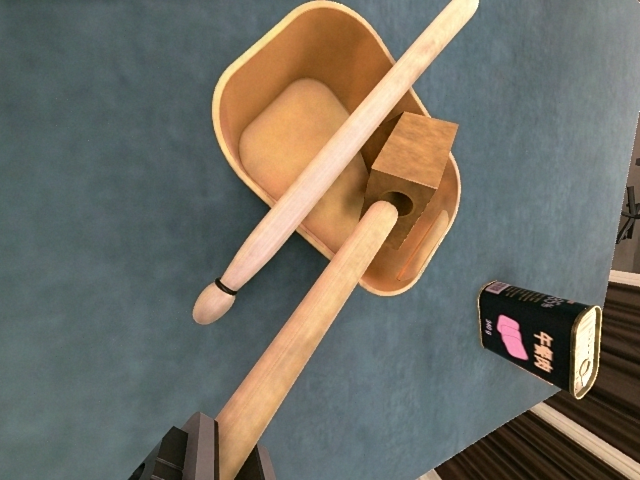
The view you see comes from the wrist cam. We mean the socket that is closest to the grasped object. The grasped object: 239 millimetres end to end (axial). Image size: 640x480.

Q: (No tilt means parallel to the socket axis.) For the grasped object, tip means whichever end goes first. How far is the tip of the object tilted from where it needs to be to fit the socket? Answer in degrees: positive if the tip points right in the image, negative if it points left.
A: +7°
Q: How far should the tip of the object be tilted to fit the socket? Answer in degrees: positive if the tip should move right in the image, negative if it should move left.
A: -7°
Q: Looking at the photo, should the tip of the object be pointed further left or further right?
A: It should be pointed further left.
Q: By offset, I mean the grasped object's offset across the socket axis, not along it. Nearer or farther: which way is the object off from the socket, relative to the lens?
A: Farther
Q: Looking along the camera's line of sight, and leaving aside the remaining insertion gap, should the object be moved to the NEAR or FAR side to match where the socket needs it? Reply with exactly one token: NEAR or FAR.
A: NEAR
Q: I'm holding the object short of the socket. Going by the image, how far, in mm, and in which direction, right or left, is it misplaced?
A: 3 mm, left
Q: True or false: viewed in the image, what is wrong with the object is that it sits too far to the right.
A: False
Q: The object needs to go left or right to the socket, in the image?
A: Right
